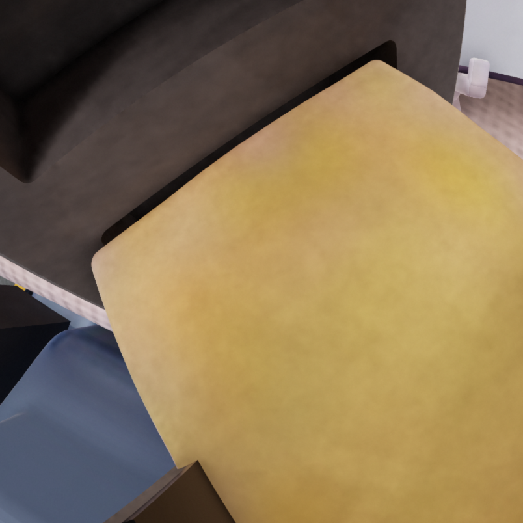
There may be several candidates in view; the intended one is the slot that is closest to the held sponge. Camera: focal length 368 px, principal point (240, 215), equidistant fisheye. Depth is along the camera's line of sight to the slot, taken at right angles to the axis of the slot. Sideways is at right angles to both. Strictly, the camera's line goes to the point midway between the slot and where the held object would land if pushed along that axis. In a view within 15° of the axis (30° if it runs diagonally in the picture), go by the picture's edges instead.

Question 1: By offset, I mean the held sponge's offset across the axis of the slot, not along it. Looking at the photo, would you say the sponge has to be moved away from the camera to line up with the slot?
Yes

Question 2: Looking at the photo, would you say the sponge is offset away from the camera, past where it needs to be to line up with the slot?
No

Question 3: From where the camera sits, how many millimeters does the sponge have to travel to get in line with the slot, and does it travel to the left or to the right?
5.0 mm, to the right
